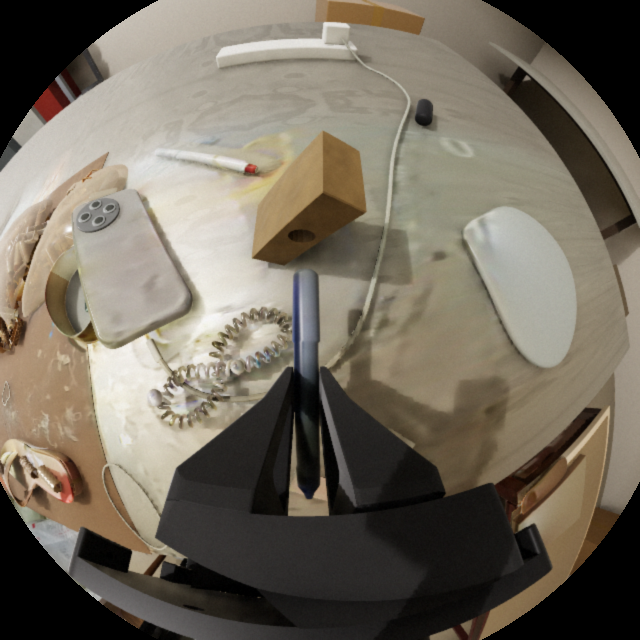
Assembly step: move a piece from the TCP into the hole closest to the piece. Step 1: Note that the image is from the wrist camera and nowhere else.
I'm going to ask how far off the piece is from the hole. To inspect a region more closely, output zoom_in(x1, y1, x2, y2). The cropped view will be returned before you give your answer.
zoom_in(200, 160, 430, 390)
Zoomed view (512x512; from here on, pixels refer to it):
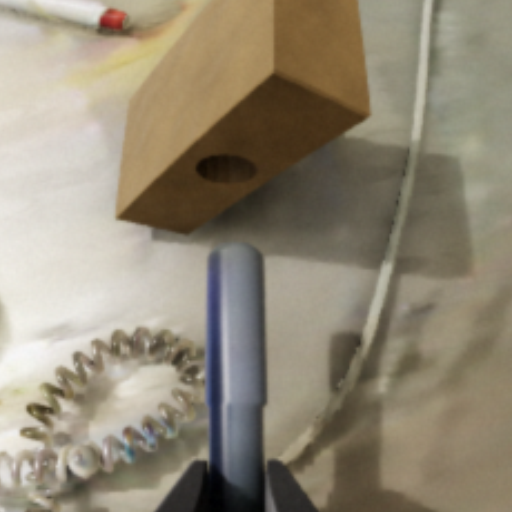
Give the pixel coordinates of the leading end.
(236, 249)
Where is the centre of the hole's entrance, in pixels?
(226, 169)
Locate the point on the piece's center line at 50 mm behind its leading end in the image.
(237, 477)
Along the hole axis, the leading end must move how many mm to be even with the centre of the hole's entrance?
24 mm
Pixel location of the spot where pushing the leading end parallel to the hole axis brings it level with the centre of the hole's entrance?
(238, 157)
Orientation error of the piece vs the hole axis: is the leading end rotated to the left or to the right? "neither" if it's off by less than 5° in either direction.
neither
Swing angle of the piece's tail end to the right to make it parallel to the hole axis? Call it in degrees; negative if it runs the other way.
-1
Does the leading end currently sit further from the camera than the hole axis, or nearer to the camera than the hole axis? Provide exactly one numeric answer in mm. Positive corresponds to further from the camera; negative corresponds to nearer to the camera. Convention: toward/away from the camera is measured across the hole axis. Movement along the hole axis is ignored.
-6
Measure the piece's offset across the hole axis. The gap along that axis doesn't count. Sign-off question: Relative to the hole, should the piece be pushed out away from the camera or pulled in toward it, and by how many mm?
Out away from the camera, 6 mm
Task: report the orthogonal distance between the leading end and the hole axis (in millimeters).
7 mm
